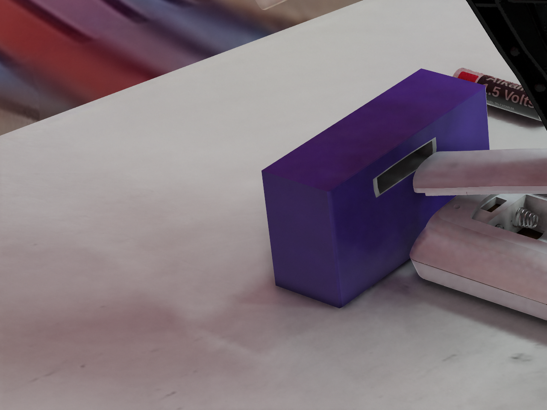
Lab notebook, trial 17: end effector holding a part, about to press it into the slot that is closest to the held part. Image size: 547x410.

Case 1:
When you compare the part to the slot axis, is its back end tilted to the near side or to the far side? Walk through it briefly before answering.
If it were straight, the part would be seen about 56° from end-on
It's seen about 70° from end-on
Its back end leans 70 - 56 = 14° to the far side, so its leading end points to the near side
Final answer: Far side
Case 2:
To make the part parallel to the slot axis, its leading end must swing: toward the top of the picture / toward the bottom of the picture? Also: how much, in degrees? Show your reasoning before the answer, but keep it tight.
Leading end at [417, 172]
30 mm back along its center line: [509, 171]
If it were straight, that would be at [495, 196]
The difference has a component of 28.0 px toward the top of the picture
At about 3.26 px/mm, that's 28.0 / 3.26 = 8.6 mm
Its back end leans asin(8.6 / 30) = 17° that way, so its leading end points toward the bottom of the picture
Final answer: Up, 17°
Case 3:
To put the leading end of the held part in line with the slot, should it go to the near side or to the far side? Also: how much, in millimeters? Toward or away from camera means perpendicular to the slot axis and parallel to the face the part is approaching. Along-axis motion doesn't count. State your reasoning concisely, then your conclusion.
Leading end at [417, 172], slot at [405, 166]
Gap along the axis ≈ 5.1 mm
Pushed straight in, it lands at [404, 168]
Its miss has a component of 0.2 px to the near side
Scale that way ≈ 1.81 px/mm
Offset = 0.2 / 1.81 = 0.1 mm
Final answer: Far side, 0.1 mm
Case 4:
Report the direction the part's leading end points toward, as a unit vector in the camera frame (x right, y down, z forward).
[-0.92, 0.01, 0.40]
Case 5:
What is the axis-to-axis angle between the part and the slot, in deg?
22°
